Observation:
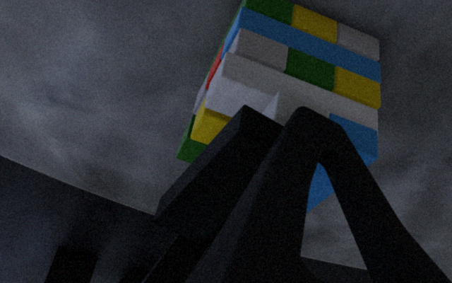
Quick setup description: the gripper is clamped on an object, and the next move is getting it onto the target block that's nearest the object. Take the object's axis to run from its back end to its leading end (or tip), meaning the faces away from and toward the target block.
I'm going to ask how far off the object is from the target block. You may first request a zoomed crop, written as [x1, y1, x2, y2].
[100, 10, 330, 240]
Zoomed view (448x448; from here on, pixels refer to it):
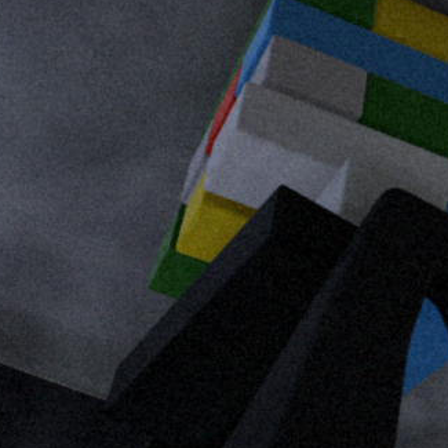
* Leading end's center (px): (235, 309)
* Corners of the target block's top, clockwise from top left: (200, 199), (292, 232), (256, 281), (172, 252)
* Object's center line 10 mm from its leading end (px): (224, 361)
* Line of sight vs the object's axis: 50 degrees
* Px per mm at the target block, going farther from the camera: 3.4
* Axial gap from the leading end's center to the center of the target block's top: 18 mm
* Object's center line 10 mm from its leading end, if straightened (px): (223, 367)
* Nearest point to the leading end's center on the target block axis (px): (210, 332)
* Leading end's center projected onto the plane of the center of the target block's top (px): (254, 216)
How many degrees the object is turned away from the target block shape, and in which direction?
10° clockwise
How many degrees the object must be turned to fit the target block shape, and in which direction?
10° counterclockwise
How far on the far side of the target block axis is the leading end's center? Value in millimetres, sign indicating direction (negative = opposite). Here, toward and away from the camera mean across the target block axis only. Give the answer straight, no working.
-9
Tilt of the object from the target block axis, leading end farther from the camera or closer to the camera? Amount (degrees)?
9 degrees farther
